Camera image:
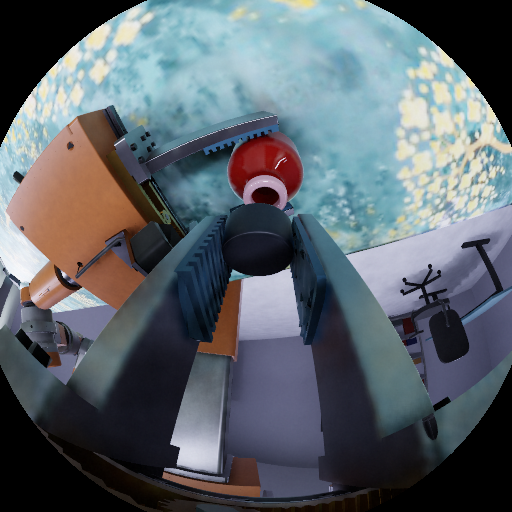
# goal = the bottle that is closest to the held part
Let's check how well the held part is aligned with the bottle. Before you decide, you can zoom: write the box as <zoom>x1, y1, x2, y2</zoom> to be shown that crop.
<zoom>200, 140, 330, 270</zoom>
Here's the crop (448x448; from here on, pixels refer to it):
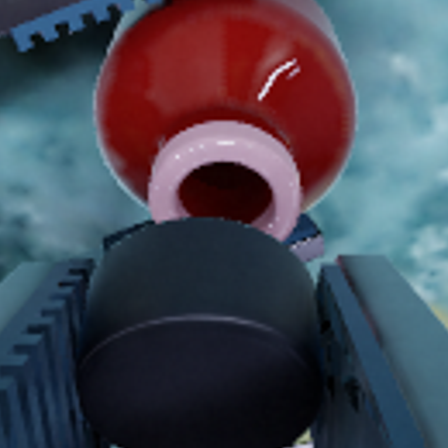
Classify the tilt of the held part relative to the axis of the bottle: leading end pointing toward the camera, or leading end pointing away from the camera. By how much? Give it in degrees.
away, 1°
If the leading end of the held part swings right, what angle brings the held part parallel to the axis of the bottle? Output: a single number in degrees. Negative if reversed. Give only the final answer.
0
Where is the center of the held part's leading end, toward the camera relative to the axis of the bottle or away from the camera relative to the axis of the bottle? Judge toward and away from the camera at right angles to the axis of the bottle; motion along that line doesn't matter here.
toward
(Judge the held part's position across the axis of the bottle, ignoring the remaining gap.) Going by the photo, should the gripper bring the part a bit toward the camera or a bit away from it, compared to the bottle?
A bit away from the camera, 3.0 mm.
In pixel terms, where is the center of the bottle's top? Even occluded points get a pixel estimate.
(223, 207)
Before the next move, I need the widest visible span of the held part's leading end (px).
230 px
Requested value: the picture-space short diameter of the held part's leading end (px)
166 px
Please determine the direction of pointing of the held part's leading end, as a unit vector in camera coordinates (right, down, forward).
[0.04, -0.78, 0.62]
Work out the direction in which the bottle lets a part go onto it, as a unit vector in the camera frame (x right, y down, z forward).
[0.04, -0.80, 0.60]
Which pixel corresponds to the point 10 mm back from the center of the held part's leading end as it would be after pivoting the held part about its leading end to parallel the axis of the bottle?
(198, 377)
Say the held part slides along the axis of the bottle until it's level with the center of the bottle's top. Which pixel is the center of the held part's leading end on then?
(207, 189)
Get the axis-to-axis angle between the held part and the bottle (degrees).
1°
